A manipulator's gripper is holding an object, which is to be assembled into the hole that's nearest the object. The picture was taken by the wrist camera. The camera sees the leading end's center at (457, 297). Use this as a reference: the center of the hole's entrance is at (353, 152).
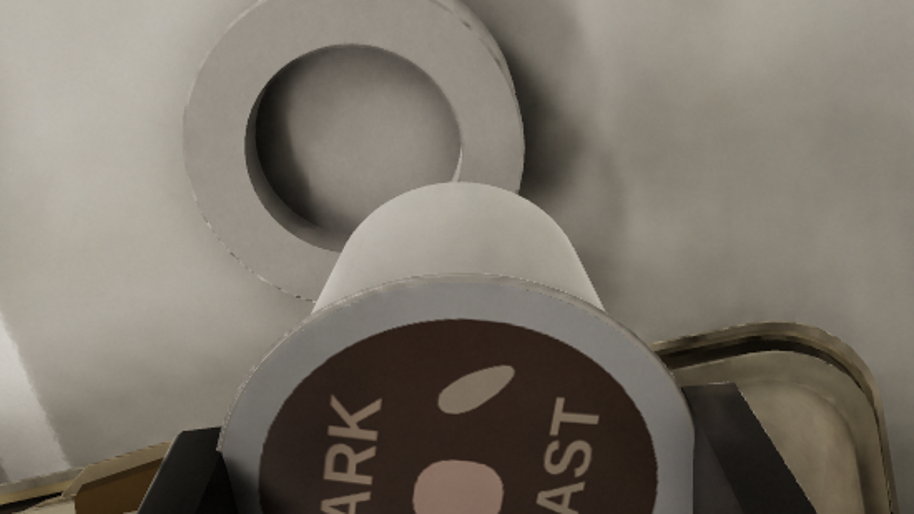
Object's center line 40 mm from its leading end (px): (458, 469)
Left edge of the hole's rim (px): (244, 133)
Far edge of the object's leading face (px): (436, 401)
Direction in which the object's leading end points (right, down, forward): [0.00, -0.40, 0.92]
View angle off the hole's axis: 16°
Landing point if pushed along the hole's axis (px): (458, 207)
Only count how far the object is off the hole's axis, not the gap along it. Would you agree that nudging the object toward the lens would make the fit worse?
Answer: No
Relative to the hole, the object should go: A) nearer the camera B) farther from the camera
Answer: A
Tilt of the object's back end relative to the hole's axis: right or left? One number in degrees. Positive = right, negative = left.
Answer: 1
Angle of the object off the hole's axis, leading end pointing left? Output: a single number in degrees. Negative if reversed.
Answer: 1
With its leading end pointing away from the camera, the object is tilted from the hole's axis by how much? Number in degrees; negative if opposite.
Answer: -5
